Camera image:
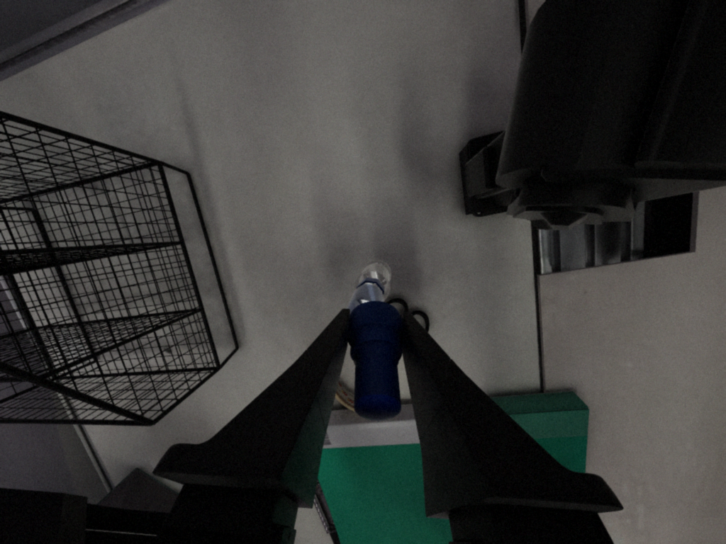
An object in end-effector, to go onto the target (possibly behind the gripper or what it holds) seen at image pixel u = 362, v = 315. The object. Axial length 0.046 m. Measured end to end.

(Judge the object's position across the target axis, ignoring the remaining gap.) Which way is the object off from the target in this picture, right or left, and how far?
Right, 7.2 mm

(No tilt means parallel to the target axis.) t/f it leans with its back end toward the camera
false

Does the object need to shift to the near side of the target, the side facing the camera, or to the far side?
far

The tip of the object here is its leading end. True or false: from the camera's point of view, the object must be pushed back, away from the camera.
True

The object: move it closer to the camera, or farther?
Farther

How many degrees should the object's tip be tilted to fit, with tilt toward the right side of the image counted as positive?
10°

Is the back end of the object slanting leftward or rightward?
It slants rightward.
